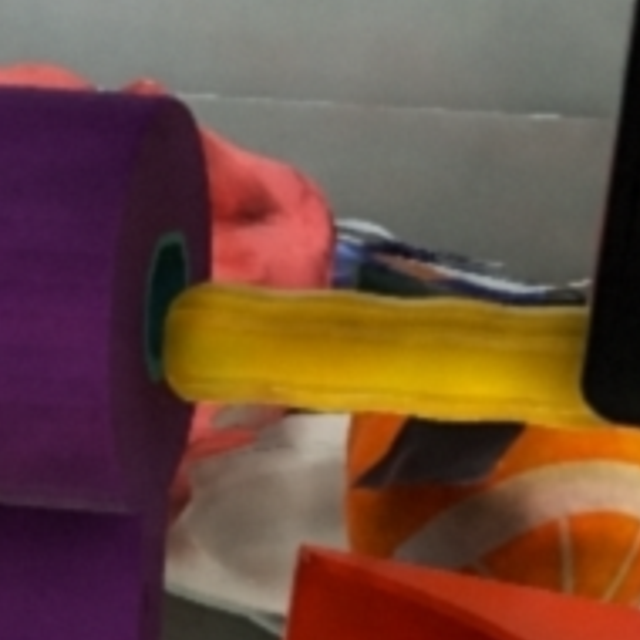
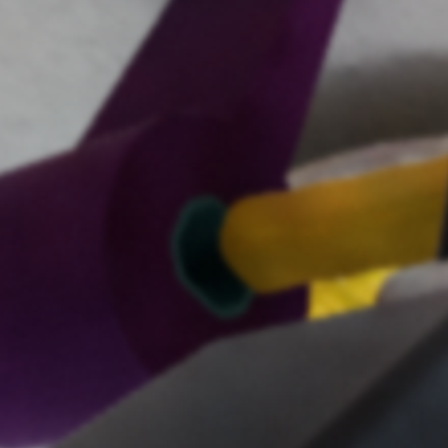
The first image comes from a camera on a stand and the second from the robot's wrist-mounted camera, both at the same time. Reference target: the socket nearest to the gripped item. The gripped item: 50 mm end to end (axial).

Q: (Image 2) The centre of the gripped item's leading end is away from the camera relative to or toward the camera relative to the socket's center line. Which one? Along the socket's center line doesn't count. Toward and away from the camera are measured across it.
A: Away
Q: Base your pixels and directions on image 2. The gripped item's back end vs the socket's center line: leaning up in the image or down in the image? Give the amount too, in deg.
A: Down, 2.8°
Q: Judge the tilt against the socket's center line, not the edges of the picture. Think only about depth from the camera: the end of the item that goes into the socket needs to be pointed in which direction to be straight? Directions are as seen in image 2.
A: Away from the camera
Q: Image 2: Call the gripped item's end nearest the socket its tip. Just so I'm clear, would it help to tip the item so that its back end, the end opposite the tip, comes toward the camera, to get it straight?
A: Yes
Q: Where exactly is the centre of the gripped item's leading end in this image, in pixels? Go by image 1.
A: (176, 337)
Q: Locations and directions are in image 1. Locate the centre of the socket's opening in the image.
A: (167, 304)
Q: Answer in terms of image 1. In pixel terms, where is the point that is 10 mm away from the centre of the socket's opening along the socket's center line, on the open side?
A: (272, 312)
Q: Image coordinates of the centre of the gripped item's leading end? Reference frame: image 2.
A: (242, 247)
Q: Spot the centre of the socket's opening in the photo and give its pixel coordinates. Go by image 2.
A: (217, 256)
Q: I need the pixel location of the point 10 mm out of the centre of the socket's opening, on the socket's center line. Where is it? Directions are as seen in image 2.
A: (275, 240)
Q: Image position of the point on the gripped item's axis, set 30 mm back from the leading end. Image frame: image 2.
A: (434, 209)
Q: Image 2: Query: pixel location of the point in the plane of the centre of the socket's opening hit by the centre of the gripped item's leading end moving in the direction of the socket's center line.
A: (234, 249)
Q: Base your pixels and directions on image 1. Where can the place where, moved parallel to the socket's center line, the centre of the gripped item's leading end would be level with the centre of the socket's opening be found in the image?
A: (160, 336)
